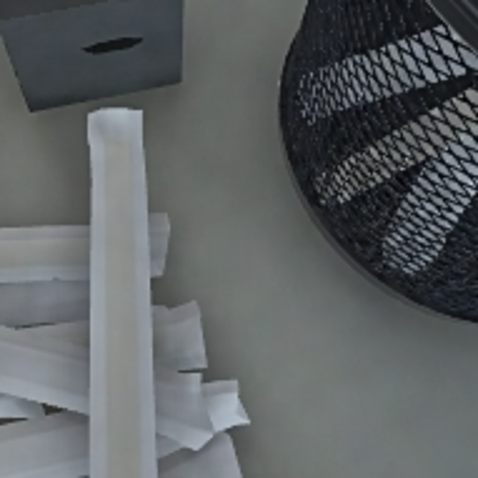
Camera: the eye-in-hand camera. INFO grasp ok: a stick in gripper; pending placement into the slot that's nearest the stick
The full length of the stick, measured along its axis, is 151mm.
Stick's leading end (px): [115, 109]
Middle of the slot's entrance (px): [112, 45]
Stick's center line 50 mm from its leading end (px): [120, 409]
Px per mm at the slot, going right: 4.9
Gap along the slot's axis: 14.2 mm
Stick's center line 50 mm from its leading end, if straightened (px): [166, 401]
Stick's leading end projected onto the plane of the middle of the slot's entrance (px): [104, 45]
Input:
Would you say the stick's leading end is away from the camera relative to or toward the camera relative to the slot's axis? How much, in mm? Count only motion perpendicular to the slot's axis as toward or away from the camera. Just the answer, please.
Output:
Toward, 0.6 mm
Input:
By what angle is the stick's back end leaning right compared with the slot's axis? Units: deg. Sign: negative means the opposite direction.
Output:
-9
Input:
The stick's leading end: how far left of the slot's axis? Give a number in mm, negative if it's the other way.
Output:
1.6
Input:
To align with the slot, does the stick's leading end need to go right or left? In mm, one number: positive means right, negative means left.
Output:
1.6
